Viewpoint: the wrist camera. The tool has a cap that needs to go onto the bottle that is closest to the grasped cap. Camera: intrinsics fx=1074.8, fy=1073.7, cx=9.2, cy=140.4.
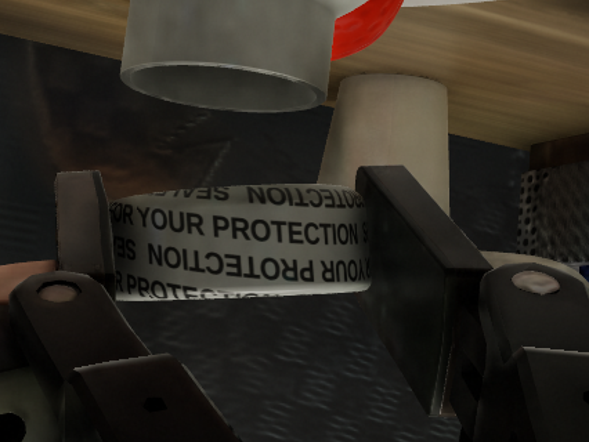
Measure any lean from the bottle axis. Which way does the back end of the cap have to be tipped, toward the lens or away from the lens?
Toward the lens

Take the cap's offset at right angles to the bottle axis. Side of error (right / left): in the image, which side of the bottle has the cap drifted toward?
Right

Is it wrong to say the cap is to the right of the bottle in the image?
No

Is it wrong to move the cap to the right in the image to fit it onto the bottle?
Yes

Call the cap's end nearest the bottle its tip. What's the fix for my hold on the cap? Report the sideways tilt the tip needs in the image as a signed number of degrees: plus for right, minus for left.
11°

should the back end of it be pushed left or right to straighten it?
left

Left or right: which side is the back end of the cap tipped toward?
Right
